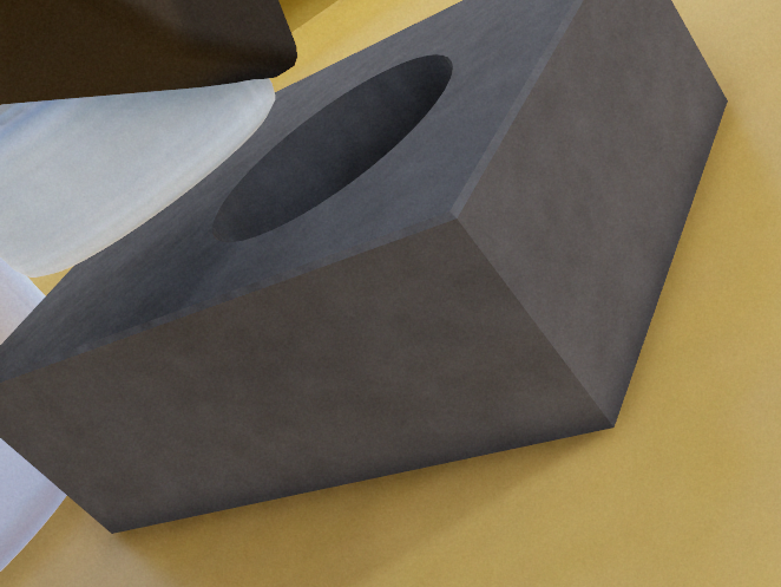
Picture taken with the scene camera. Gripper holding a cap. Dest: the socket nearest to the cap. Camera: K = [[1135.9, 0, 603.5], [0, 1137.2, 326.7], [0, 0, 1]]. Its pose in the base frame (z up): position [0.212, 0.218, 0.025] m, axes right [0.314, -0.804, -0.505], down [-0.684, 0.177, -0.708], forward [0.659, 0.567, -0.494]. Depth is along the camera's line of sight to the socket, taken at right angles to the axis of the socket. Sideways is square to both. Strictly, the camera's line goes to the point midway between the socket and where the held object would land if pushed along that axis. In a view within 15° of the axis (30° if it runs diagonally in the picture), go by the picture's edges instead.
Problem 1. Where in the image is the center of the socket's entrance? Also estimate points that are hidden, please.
(331, 144)
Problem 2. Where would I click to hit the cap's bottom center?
(158, 186)
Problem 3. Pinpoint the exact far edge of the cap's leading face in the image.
(152, 167)
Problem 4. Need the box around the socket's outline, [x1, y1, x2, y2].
[212, 54, 452, 242]
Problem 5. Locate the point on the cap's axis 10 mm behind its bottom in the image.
(92, 110)
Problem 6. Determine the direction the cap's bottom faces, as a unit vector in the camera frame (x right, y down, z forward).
[0.51, 0.74, 0.44]
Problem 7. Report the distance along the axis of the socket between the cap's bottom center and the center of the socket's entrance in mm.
8.9 mm
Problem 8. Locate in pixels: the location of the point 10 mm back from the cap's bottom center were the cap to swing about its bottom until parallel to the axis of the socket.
(90, 112)
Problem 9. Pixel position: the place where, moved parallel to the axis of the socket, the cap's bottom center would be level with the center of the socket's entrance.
(213, 248)
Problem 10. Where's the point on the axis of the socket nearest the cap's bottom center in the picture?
(282, 82)
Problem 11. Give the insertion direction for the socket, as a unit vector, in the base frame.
[0.00, 0.00, -1.00]
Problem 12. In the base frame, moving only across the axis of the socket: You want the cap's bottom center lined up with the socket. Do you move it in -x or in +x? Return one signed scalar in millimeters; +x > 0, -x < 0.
16.3
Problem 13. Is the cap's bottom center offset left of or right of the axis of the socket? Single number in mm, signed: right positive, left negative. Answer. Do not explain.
-17.8
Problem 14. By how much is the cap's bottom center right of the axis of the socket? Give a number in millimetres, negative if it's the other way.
-17.8
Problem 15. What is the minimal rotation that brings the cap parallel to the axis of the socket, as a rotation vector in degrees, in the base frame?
[2, -3, 0]
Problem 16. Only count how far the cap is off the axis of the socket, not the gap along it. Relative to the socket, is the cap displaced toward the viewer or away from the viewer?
Toward the viewer
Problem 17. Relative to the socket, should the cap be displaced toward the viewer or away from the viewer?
Away from the viewer
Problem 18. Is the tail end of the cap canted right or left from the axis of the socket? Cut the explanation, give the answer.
Right
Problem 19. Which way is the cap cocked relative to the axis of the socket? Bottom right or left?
Left
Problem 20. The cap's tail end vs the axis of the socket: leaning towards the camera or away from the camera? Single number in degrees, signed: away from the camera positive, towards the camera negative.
3
